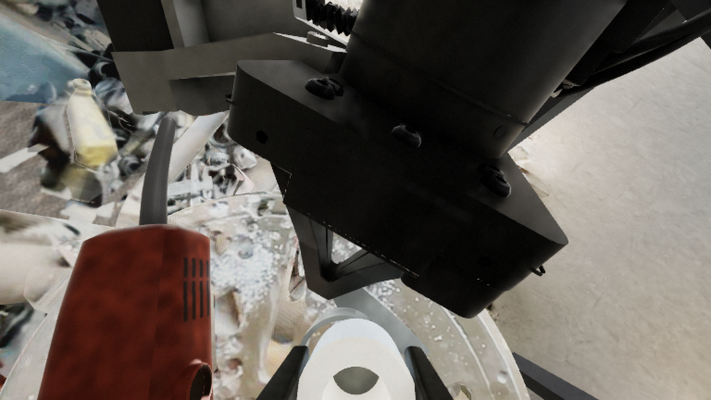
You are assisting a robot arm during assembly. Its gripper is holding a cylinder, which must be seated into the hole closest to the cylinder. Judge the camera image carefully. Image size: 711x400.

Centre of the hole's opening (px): x=341, y=365
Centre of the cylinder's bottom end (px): x=356, y=365
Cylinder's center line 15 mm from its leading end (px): x=356, y=381
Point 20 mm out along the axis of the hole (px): x=338, y=386
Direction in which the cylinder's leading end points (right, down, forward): [0.00, 0.25, 0.97]
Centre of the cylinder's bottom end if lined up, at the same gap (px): x=340, y=374
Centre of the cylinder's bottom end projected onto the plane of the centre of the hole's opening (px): x=355, y=357
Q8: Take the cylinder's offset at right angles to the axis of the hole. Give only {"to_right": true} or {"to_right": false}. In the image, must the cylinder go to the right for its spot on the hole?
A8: {"to_right": false}
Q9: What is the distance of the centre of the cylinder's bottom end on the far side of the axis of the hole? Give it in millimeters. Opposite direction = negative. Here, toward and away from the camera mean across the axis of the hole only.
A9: -3.4
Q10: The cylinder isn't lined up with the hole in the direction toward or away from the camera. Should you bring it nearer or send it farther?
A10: Farther
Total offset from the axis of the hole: 6.8 mm
